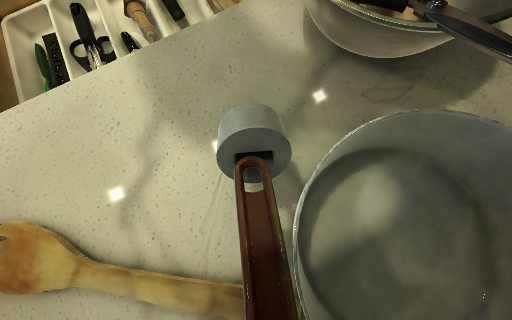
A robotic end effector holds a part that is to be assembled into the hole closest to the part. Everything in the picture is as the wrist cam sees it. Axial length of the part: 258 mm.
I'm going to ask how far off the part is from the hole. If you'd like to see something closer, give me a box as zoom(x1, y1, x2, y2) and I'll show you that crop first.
zoom(160, 80, 340, 260)
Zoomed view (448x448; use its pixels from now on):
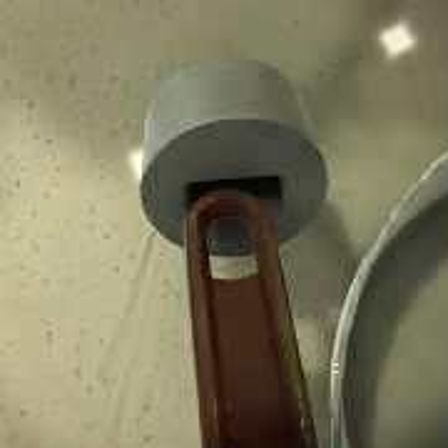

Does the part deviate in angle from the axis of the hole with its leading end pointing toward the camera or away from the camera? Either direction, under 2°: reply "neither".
toward

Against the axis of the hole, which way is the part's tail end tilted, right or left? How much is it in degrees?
1° right

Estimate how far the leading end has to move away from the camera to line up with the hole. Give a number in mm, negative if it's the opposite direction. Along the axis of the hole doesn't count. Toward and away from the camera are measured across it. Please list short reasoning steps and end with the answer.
Leading end at [223, 193], hole at [235, 196]
Gap along the axis ≈ 1.4 mm
Pushed straight in, it lands at [222, 189]
Its miss has a component of 8.2 px toward the camera
Scale that way ≈ 3.05 px/mm
Offset = 8.2 / 3.05 = 2.7 mm
Final answer: 2.7

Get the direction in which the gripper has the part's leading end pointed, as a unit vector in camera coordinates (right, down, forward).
[-0.12, -0.83, 0.55]

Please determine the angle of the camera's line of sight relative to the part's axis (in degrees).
56

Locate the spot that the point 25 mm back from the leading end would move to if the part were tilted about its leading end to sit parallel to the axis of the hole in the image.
[231, 274]
